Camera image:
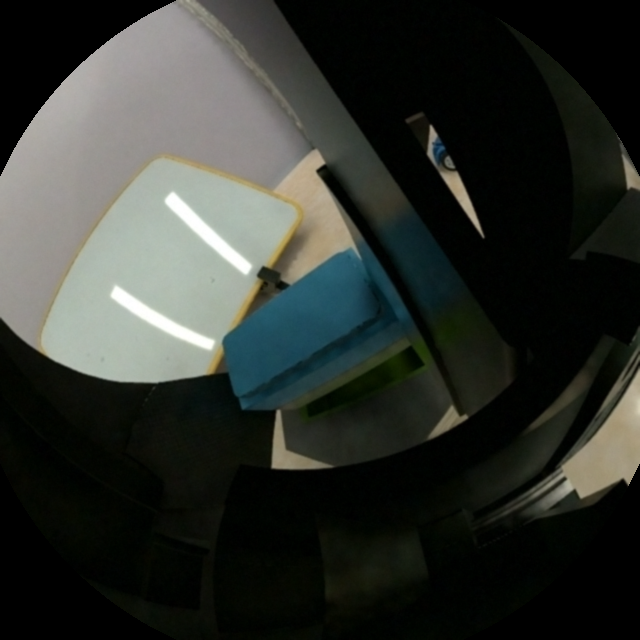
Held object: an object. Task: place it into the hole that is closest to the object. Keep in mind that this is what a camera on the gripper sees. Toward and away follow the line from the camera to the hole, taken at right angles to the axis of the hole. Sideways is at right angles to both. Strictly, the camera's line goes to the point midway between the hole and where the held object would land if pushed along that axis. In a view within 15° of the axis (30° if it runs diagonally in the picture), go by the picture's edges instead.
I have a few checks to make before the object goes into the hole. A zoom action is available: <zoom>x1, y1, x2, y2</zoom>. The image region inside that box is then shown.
<zoom>230, 200, 480, 450</zoom>
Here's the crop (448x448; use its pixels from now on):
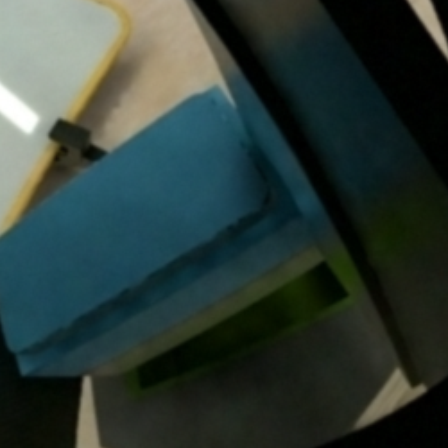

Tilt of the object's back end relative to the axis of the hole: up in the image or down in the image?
down

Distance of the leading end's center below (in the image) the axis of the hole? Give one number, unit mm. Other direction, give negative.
-0.2

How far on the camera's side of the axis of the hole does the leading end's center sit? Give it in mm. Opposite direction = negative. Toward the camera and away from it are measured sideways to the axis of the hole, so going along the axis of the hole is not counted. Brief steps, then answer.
Leading end at (191, 271), hole at (223, 298)
Gap along the axis ≈ 13.4 mm
Pushed straight in, it lands at (213, 289)
Its miss has a component of 13.9 px away from the camera
Scale that way ≈ 2.9 px/mm
Offset = 13.9 / 2.9 = 4.8 mm
So: -4.8

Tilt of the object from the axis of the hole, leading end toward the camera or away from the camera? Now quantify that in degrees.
away, 14°

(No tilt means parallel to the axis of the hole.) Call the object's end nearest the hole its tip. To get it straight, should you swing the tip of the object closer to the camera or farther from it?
closer

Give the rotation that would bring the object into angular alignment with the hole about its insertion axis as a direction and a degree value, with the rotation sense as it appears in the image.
clockwise 4 deg

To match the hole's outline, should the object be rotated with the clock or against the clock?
with
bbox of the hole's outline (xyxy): [124, 202, 350, 390]
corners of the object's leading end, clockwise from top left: (82, 278), (264, 160), (326, 259), (118, 375)
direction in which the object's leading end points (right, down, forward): [0.44, 0.29, 0.85]
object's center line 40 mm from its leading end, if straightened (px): (95, 191)
